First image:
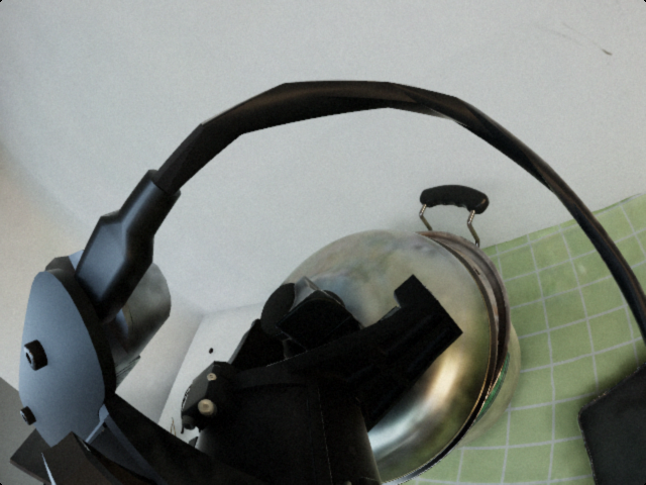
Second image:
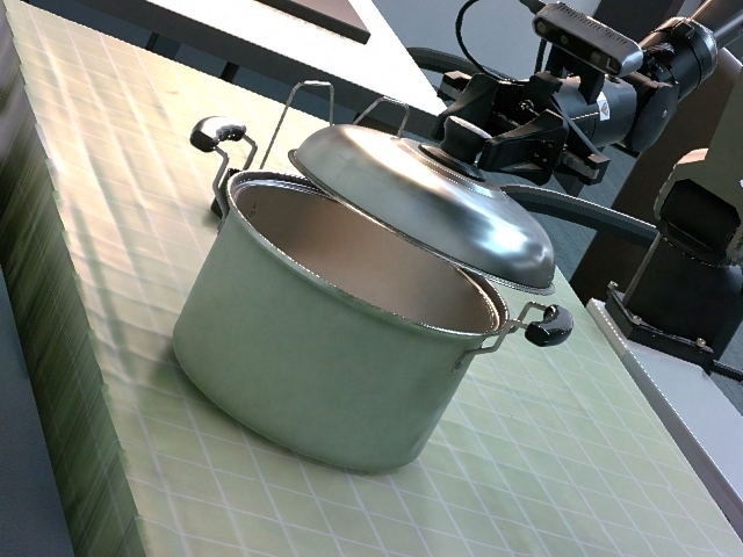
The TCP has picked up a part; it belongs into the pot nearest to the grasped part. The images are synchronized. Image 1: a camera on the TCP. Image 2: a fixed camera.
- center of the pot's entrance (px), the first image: (381, 333)
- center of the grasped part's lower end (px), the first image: (352, 349)
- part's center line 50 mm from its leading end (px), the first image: (309, 325)
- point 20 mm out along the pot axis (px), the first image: (368, 324)
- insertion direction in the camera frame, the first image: [0.69, 0.57, 0.44]
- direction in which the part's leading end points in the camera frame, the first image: [0.63, 0.56, 0.54]
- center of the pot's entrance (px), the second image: (369, 249)
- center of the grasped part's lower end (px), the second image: (421, 221)
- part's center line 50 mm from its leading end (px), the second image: (453, 160)
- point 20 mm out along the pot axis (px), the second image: (382, 225)
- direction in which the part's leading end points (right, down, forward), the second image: [-0.45, 0.87, 0.19]
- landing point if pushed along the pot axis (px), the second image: (401, 260)
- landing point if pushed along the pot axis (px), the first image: (376, 361)
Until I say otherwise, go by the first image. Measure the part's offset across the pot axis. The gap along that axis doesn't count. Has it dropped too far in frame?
Yes
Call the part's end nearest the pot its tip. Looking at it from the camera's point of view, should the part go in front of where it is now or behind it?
behind
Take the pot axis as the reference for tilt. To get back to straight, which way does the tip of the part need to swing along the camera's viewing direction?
Toward the camera
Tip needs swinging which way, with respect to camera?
Toward the camera.
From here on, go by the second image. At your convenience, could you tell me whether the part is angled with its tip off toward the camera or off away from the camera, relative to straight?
Toward
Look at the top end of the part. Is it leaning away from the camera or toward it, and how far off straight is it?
Away from the camera, 6.8 degrees
